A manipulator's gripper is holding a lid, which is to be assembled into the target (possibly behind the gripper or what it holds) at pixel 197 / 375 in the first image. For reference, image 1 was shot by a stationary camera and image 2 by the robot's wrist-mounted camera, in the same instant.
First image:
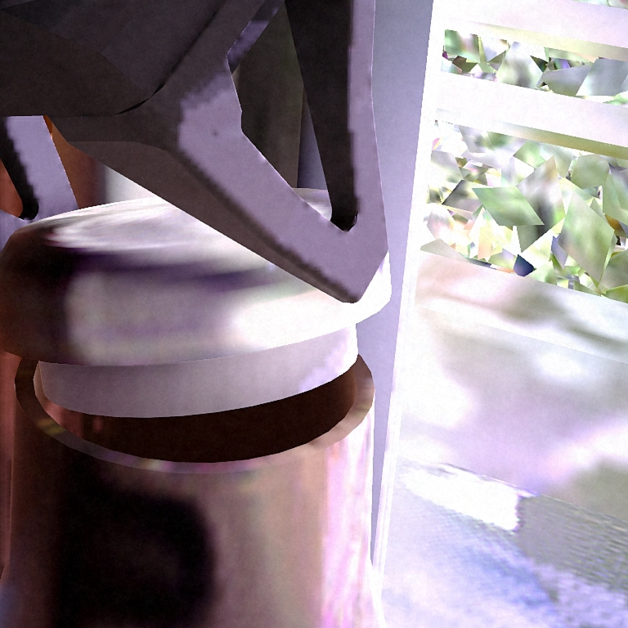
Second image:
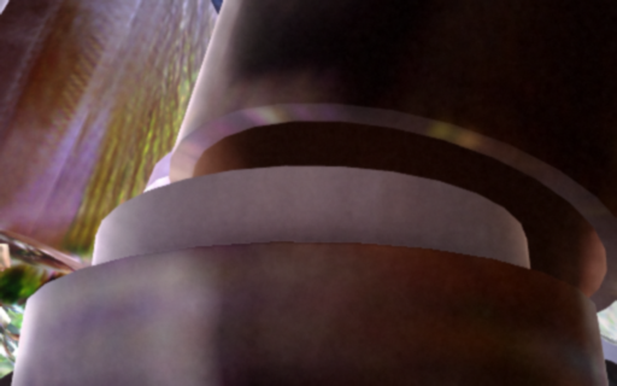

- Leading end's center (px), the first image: (201, 366)
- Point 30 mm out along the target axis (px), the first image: (201, 252)
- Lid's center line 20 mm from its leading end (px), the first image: (190, 273)
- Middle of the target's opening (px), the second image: (386, 243)
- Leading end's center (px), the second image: (310, 259)
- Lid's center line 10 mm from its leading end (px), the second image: (310, 321)
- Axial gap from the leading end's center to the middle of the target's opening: 10.6 mm
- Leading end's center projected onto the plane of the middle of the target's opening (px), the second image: (327, 201)
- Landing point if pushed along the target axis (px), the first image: (200, 409)
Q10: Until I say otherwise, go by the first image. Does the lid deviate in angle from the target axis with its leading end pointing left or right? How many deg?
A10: 8° right
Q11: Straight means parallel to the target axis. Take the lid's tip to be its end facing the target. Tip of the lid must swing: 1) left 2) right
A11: 1
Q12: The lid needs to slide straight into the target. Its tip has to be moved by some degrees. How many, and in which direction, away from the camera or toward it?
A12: 13 degrees, away from the camera.
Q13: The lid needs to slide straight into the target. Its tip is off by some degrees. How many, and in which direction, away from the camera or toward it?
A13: 13 degrees, toward the camera.
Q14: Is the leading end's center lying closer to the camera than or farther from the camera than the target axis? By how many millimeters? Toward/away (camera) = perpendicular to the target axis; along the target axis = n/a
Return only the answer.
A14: 15.0 mm closer
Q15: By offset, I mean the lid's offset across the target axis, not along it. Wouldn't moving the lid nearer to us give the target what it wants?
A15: No
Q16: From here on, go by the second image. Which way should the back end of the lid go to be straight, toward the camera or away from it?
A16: Toward the camera, by 3°.
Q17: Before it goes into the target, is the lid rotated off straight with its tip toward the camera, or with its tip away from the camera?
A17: It's rotated with its tip toward the camera.
